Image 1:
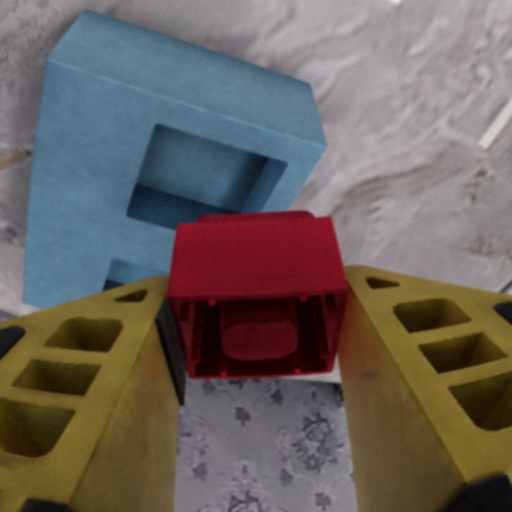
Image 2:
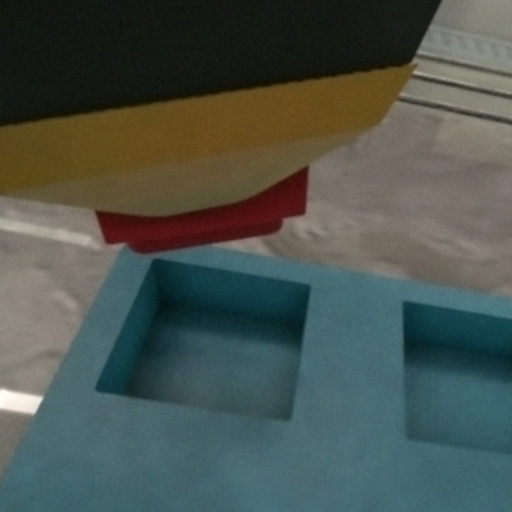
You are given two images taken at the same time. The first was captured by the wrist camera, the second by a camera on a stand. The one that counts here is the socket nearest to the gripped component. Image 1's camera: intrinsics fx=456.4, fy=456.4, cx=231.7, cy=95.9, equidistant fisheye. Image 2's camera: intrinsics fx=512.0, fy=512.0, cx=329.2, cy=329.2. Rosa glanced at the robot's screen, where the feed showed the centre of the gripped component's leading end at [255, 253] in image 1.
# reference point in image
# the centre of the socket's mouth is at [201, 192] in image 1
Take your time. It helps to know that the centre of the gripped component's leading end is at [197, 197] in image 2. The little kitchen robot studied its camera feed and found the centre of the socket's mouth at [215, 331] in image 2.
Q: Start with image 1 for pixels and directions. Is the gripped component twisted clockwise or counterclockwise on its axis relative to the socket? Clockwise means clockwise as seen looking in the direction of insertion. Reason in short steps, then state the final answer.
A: Across its leading end, its midline runs from [198, 255] to [313, 250]
Matched to the socket, that would run from [201, 239] to [307, 265]
So it's rolled about 24° counterclockwise
So: counterclockwise
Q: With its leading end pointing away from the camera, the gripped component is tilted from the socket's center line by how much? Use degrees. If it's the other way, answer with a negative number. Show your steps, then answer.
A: Leading end at [255, 253]
20 mm back along its center line: [258, 324]
If it were straight, that would be at [258, 327]
The difference has a component of 3.4 px towards the camera
At about 2.41 px/mm, that's 3.4 / 2.41 = 1.4 mm
Its tail end leans asin(1.4 / 20) = 4° that way, so its leading end points away from the camera
So: 4
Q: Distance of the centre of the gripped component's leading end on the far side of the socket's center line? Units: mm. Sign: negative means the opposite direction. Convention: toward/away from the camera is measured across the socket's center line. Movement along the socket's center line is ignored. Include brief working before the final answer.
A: Image 1: leading end at [255, 253], socket at [201, 192]
Image 2: leading end at [197, 197], socket at [215, 331]
Let g be the gap along the axis, d the offset away from image 1's camera, and s the offset to the right in image 1
s ≈ 13.8 mm
In image 1 it looks 13.4 mm out along the axis: 0.69 g + 0.72 d - 0.06 s = 13.4
In image 2 it looks -2.9 mm across the axis (right is positive): 0.99 d - 0.11 s = -2.9
Solving: g = 22.1 mm, d = -1.4 mm
So: -1.4
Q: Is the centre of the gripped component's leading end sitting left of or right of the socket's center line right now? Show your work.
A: Leading end at [255, 253], socket at [201, 192]
Gap along the axis ≈ 22.3 mm
Pushed straight in, it lands at [253, 189]
Its miss has a component of 51.3 px right
Scale that way ≈ 3.73 px/mm
Offset = 51.3 / 3.73 = 13.8 mm
So: right
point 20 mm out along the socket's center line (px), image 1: [197, 249]
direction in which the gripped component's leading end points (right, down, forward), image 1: [0.01, -0.46, 0.89]
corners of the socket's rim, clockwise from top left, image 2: [153, 257], [311, 284], [291, 421], [92, 391]
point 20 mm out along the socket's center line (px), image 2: [214, 258]
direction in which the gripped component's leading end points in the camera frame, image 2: [-0.09, 0.62, 0.78]
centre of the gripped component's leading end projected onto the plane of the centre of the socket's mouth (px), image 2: [201, 282]
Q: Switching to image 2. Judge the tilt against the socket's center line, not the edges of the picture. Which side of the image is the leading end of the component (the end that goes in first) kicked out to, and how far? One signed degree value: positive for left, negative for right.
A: -4°
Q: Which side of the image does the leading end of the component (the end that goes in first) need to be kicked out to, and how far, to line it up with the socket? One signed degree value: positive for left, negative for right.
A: 4°
